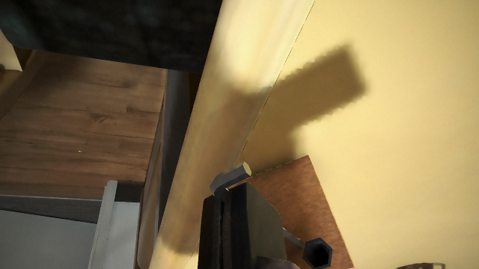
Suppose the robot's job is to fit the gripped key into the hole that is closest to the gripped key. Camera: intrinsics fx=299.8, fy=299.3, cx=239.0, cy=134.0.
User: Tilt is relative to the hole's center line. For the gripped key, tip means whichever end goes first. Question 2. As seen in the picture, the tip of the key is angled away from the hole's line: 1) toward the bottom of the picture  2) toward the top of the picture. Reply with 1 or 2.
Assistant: 2
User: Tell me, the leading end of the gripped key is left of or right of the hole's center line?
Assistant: left
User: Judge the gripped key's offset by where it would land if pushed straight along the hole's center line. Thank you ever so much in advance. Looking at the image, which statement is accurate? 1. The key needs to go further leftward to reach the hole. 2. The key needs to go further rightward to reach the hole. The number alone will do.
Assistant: 2
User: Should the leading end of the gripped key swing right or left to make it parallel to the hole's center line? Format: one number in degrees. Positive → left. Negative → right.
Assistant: +9
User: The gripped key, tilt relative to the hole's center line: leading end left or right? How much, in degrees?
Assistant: right, 9 degrees
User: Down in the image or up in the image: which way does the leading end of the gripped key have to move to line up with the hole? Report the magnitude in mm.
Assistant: down, 4 mm
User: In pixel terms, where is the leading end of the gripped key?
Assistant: [299, 244]
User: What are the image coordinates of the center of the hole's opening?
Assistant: [317, 253]
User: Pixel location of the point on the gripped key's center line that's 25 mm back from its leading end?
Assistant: [270, 225]
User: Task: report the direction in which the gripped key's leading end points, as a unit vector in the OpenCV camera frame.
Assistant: [0.54, 0.52, 0.66]
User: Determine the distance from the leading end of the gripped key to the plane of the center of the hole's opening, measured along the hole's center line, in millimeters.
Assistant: 2 mm
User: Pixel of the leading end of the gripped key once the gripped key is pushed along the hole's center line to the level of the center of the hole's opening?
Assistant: [300, 246]
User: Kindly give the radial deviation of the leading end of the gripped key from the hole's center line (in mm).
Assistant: 8 mm
